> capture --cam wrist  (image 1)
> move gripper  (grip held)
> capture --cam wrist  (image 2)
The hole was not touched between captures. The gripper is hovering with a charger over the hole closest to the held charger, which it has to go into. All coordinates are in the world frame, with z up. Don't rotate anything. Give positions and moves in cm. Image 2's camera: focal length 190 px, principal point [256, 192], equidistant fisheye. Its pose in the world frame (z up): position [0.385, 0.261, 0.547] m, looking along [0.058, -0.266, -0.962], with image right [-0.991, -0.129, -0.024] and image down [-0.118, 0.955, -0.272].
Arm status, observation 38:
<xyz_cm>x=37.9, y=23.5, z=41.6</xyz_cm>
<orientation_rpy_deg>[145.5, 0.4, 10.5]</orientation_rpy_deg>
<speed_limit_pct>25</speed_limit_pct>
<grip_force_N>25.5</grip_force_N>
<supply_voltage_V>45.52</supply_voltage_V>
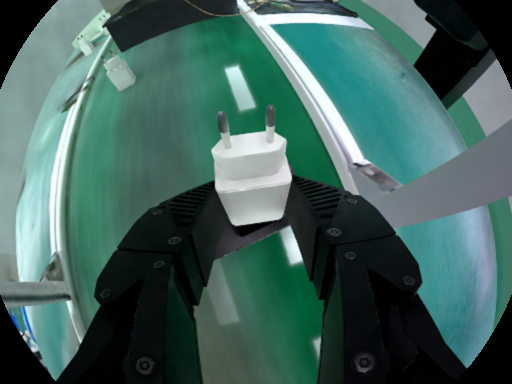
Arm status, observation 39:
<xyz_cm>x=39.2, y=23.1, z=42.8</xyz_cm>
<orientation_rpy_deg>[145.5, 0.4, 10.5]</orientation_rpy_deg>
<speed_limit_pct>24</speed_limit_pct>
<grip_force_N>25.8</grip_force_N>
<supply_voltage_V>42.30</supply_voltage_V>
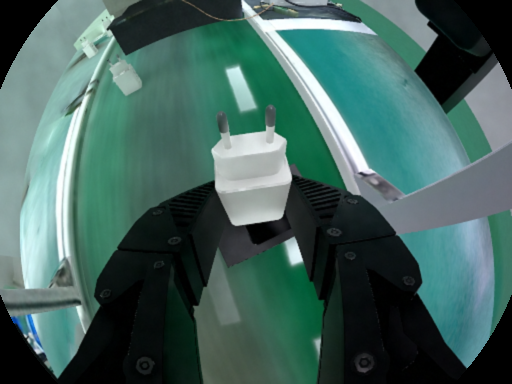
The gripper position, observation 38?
x=37.9, y=23.5, z=41.6
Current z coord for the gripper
42.8 cm
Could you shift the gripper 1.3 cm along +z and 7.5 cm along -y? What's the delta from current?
x=0.0, y=-7.5, z=1.3
